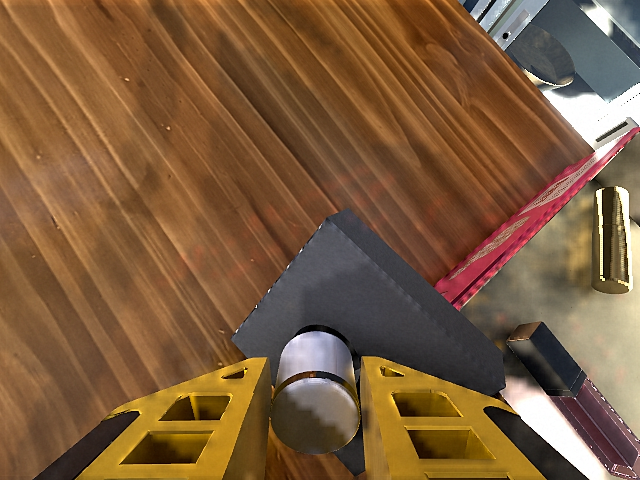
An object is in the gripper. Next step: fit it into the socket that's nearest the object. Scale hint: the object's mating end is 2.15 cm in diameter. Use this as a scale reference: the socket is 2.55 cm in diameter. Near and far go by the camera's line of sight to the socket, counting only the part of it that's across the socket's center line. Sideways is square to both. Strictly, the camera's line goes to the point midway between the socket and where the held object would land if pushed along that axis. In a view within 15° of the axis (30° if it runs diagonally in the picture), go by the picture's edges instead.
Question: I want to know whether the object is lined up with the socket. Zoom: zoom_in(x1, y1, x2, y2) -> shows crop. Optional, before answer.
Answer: zoom_in(190, 270, 380, 460)
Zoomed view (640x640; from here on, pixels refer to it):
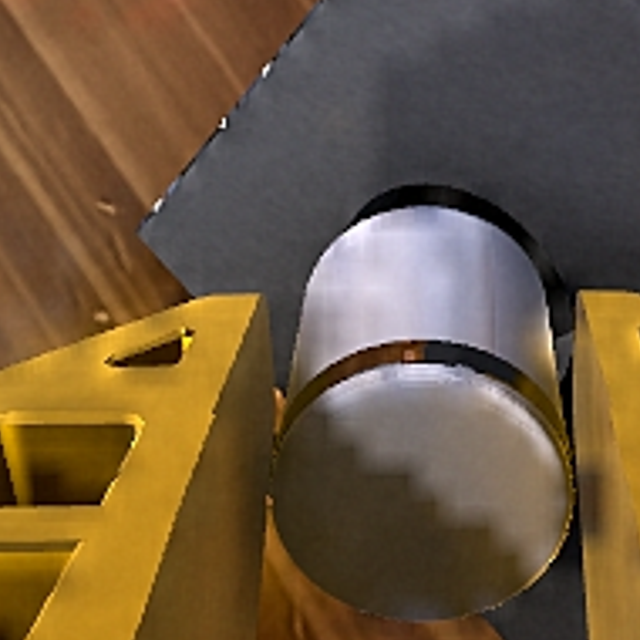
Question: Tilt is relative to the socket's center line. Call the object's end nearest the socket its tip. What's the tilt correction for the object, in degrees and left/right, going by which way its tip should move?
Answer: 22° right
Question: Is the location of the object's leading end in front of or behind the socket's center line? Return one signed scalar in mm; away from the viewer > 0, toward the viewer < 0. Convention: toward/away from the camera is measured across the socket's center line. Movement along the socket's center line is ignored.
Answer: -5.9
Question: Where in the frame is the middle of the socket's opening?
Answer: [450, 302]
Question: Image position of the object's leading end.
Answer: [425, 309]
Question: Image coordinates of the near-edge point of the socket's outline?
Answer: [515, 219]
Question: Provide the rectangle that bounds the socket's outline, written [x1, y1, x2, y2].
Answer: [338, 183, 572, 417]
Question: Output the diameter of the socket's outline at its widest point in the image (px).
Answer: 266 px
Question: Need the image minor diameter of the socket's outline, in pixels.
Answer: 199 px
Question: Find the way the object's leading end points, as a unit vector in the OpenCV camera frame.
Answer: [0.00, -0.28, 0.96]
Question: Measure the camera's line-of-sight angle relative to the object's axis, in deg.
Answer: 36 degrees
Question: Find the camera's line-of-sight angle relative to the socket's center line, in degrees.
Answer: 41 degrees
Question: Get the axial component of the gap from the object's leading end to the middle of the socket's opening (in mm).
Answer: 9.5 mm
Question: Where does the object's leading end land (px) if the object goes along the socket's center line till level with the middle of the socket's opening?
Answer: [467, 254]
